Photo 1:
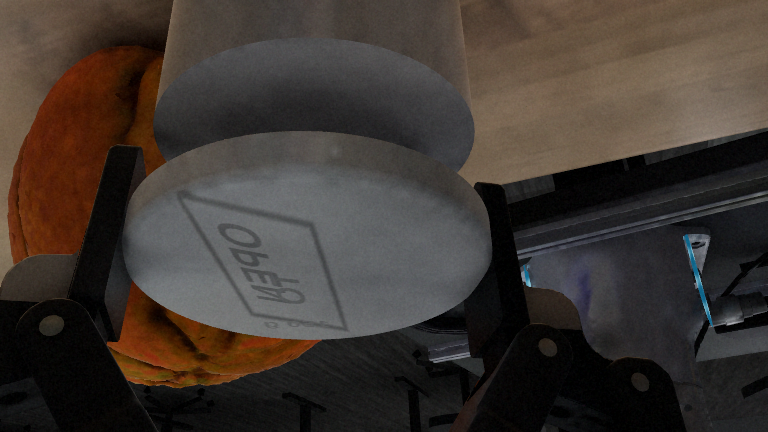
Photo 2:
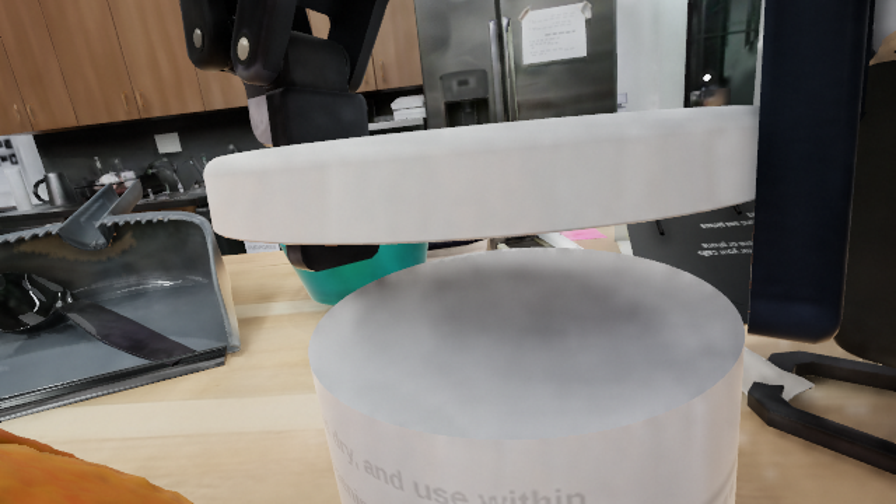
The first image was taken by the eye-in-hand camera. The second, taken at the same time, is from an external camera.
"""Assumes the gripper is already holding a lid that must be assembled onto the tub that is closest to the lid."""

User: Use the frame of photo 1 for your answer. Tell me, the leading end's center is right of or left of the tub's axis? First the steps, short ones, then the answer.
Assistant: Leading end at [312, 241], tub at [317, 148]
Gap along the axis ≈ 21.7 mm
Pushed straight on, it lands at [314, 160]
Its miss has a component of 3.5 px left
Scale that way ≈ 4.21 px/mm
Offset = 3.5 / 4.21 = 0.8 mm
Answer: left
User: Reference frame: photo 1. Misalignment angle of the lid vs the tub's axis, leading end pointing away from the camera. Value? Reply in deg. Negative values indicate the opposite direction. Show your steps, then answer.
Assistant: If it were straight, the lid would be seen about 64° from end-on
It's seen about 61° from end-on
Its back end leans 64 - 61 = 3° closer to the camera, so its leading end points farther from the camera
Answer: 3
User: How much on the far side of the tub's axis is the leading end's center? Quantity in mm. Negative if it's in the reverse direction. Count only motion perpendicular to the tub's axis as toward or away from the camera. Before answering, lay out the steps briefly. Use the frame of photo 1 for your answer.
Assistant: Photo 1: leading end at [312, 241], tub at [317, 148]
Photo 2: leading end at [480, 194], tub at [508, 303]
Let g be the gap along the axis, d the offset away from photo 1's camera, and s the offset to the right in photo 1
s ≈ -0.8 mm
In photo 1 it looks 21.0 mm out along the axis: 0.83 g + 0.56 d = 21.0
In photo 2 it looks 18.2 mm out along the axis: 0.92 g - 0.35 d - 0.17 s = 18.2
Solving: g = 21.7 mm, d = 5.4 mm
Answer: 5.4
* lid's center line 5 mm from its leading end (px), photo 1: [312, 261]
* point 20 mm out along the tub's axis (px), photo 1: [316, 223]
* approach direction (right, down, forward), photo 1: [-0.04, -0.88, 0.47]
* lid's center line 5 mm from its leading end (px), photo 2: [478, 163]
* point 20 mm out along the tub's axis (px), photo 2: [499, 198]
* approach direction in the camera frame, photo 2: [0.12, 0.95, 0.27]
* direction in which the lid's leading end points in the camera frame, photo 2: [0.09, 0.97, 0.22]
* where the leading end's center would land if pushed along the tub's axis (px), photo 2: [492, 314]
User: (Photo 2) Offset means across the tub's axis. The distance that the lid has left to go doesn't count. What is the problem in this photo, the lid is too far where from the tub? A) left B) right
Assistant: A
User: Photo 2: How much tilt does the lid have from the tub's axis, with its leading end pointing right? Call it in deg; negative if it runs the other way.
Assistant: -1
